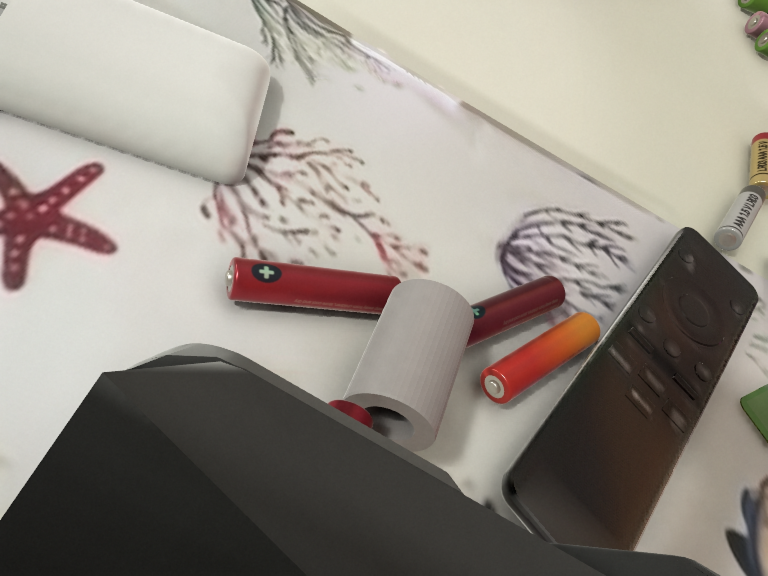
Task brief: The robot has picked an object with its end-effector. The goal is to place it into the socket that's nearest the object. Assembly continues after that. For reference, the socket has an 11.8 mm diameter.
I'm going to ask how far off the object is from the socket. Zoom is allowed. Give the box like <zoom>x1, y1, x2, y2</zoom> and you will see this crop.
<zoom>220, 300, 450, 530</zoom>
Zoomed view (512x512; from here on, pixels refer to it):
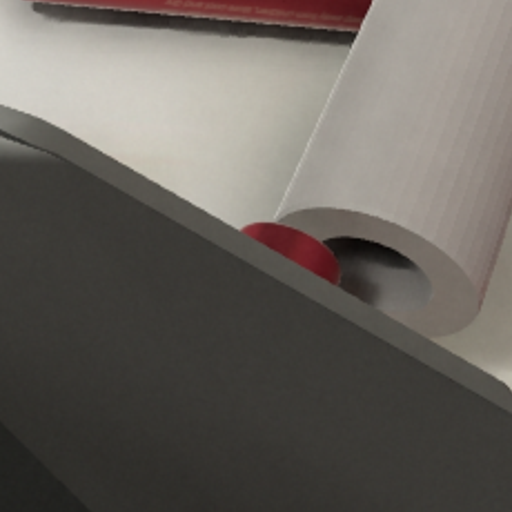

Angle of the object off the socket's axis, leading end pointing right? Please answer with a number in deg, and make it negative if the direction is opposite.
0

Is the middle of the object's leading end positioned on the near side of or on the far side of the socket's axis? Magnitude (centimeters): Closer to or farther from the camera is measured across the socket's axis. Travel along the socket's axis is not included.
near side, 0.40 cm
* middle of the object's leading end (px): (294, 242)
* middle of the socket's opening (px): (372, 275)
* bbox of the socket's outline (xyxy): [312, 236, 433, 312]
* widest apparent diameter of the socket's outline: 128 px
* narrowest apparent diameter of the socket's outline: 63 px
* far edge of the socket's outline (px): (359, 303)
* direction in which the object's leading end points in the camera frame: [0.32, -0.71, 0.62]
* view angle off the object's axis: 62 deg
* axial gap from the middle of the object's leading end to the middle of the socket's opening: 0.21 cm
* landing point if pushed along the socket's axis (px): (302, 222)
